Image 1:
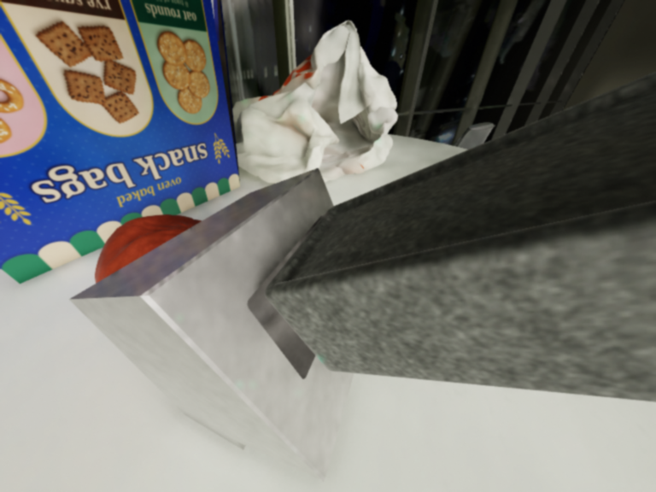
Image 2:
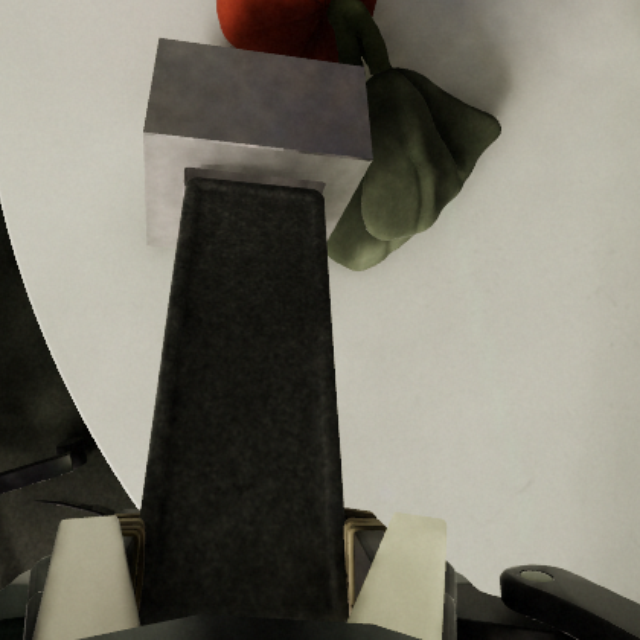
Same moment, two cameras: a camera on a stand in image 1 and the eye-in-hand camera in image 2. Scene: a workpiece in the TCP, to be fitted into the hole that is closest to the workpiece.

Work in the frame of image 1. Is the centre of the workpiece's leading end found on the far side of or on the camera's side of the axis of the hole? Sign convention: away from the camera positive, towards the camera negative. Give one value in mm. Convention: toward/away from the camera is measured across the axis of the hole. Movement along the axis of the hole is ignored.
-2.1
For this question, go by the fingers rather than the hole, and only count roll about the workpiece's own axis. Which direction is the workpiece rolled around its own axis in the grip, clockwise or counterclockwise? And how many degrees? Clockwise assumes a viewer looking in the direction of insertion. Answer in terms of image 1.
clockwise, 6°
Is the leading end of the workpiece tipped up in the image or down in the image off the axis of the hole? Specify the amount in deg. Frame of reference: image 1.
down, 5°
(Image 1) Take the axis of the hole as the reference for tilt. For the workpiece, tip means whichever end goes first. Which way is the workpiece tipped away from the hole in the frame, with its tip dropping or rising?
dropping
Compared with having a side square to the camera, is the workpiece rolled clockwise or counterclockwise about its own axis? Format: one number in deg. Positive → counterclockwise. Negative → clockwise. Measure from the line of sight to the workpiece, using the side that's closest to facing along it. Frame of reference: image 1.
35
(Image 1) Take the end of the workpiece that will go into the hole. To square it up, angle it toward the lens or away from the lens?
Toward the lens
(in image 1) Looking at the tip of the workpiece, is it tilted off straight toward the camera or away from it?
Away
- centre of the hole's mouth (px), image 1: (315, 285)
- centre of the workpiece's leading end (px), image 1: (325, 277)
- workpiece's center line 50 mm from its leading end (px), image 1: (506, 241)
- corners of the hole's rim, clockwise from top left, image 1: (323, 212), (350, 275), (303, 383), (245, 303)
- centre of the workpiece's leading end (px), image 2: (251, 208)
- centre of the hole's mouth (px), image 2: (251, 199)
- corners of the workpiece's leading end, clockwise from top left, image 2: (191, 174), (321, 187), (303, 239), (188, 228)
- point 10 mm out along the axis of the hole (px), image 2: (250, 222)
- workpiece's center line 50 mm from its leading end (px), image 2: (246, 333)
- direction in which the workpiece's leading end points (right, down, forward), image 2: [0.00, -0.77, 0.63]
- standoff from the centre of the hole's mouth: 6.0 mm
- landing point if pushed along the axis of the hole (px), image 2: (252, 195)
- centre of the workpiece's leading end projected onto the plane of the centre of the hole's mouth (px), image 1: (311, 278)
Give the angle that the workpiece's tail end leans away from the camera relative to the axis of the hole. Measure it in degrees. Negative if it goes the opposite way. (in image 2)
-8
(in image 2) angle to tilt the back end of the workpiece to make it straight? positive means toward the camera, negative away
-8°
